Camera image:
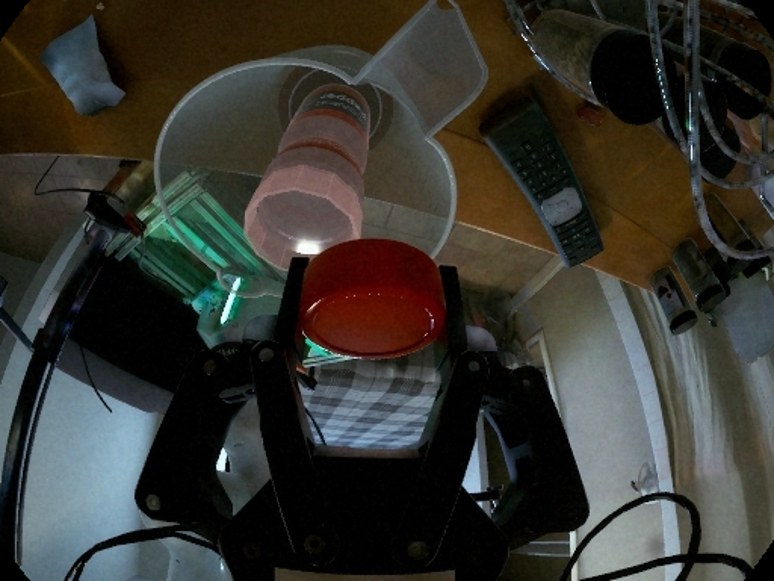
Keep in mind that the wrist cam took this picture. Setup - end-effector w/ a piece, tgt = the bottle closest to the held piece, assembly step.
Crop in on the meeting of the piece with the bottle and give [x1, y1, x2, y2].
[130, 90, 530, 490]
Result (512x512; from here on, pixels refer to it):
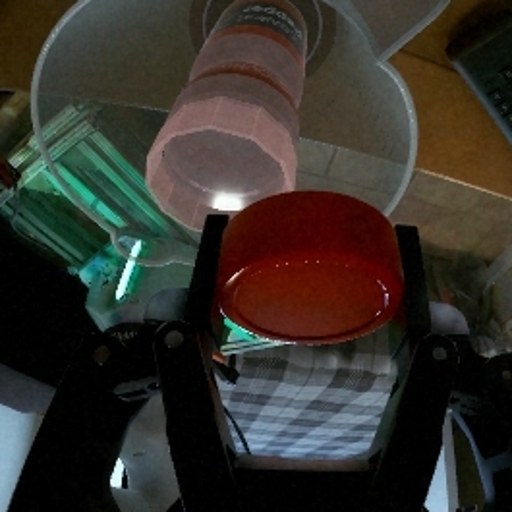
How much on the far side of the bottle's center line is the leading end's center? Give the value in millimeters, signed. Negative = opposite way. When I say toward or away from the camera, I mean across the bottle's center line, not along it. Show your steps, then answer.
Leading end at (309, 252), bottle at (217, 188)
Gap along the axis ≈ 14.2 mm
Pushed straight on, it lands at (310, 218)
Its miss has a component of 16.9 px further from the camera
Scale that way ≈ 2.16 px/mm
Offset = 16.9 / 2.16 = 7.8 mm
Final answer: +7.8
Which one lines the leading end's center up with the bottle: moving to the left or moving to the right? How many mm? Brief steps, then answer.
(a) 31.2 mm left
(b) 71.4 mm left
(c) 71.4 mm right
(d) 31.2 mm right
Leading end at (309, 252), bottle at (217, 188)
Gap along the axis ≈ 14.2 mm
Pushed straight on, it lands at (310, 218)
Its miss has a component of 97.1 px to the right
Scale that way ≈ 3.11 px/mm
Offset = 97.1 / 3.11 = 31.2 mm
Final answer: a
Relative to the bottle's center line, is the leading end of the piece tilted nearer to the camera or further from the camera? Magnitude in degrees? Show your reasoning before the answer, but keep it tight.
Leading end at (309, 252)
10 mm back along its center line: (309, 279)
If it were straight, that would be at (308, 279)
The difference has a component of 0.2 px nearer to the camera
At about 1.93 px/mm, that's 0.2 / 1.93 = 0.1 mm
Its tail end leans asin(0.1 / 10) = 1° that way, so its leading end points further from the camera
Final answer: Further, 1 degree
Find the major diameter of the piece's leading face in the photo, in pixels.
176 px
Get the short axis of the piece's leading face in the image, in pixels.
110 px
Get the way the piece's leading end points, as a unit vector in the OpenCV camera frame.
[-0.03, -0.80, 0.61]
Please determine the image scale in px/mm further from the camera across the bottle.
2.3
